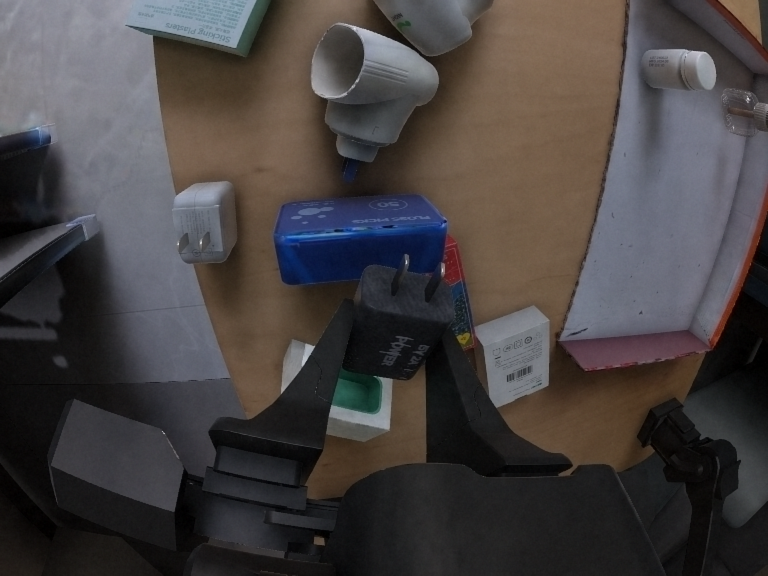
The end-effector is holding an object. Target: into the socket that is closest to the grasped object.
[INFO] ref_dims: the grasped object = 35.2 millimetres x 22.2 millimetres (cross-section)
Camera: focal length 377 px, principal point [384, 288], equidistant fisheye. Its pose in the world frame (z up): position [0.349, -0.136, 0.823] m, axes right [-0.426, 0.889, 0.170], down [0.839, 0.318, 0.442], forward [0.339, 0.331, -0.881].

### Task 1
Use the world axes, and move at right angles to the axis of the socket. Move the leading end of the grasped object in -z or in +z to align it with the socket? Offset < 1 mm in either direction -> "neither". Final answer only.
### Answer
-z

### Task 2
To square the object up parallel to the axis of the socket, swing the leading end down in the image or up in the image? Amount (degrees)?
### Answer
6° up

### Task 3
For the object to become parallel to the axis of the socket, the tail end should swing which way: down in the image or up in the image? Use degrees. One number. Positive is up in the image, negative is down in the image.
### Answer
-6

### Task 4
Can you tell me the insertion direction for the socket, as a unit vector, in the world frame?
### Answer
[0.87, 0.00, -0.49]

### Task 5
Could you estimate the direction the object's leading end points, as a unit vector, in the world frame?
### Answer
[0.90, 0.20, -0.39]

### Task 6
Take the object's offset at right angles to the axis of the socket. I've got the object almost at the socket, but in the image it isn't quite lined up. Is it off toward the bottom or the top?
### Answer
bottom

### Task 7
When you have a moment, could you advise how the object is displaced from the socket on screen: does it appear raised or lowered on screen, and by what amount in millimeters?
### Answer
Lowered, 4.4 mm

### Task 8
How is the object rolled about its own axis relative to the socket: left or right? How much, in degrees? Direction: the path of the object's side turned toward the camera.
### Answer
1° right

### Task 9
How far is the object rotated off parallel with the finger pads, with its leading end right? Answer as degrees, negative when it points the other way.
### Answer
0

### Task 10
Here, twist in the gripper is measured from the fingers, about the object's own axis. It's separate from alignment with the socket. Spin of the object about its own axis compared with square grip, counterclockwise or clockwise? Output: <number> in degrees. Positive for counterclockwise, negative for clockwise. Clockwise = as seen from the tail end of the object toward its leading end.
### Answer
1

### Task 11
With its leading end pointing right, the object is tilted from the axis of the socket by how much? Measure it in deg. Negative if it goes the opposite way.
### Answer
11

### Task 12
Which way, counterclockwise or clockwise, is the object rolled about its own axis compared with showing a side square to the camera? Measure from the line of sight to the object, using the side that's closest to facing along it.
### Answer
counterclockwise

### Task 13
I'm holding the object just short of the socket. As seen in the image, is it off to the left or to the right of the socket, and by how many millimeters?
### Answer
To the left, 10.8 mm
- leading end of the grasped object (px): [377, 356]
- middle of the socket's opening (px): [351, 389]
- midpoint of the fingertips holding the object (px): [389, 314]
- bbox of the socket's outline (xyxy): [320, 365, 380, 412]
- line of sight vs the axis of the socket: 29°
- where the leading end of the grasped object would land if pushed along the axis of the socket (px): [334, 392]
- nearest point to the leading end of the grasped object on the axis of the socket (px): [397, 352]
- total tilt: 13°
